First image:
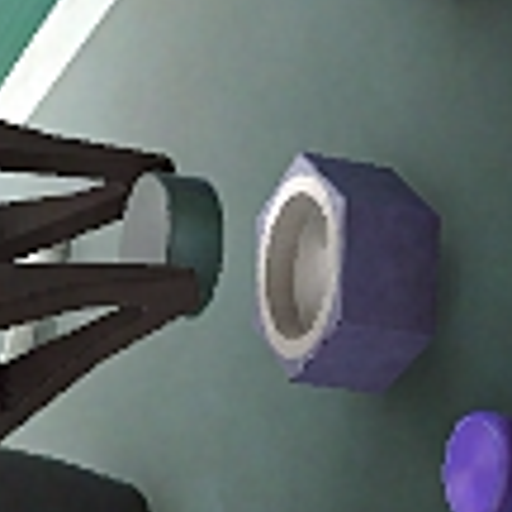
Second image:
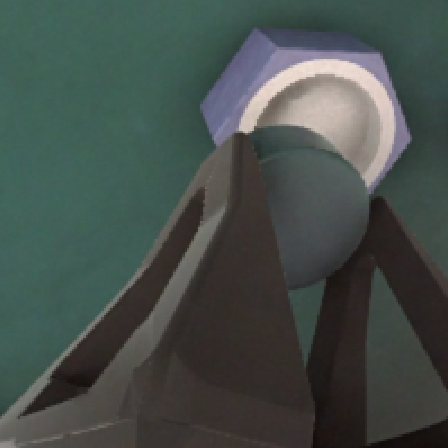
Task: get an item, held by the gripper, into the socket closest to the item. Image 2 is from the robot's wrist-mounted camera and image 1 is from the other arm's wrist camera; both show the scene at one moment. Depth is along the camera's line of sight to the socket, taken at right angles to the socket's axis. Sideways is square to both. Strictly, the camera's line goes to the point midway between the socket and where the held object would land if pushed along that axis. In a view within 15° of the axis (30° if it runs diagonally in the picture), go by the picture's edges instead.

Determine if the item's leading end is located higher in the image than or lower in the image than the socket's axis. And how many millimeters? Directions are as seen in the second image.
lower, 4.6 mm
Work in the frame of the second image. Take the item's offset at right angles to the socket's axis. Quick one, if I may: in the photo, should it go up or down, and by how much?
Up, 4.6 mm
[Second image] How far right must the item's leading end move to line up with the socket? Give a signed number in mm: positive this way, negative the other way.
18.4
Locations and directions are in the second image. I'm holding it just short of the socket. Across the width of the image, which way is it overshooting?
To the left.
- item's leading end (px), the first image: (195, 248)
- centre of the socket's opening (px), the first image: (296, 266)
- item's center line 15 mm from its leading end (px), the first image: (144, 241)
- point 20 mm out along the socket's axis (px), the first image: (227, 256)
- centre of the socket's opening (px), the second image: (318, 140)
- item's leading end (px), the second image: (275, 196)
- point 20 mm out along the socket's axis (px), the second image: (343, 169)
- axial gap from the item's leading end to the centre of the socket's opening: 21.5 mm
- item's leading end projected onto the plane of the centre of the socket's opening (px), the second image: (255, 161)
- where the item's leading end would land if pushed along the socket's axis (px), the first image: (267, 258)
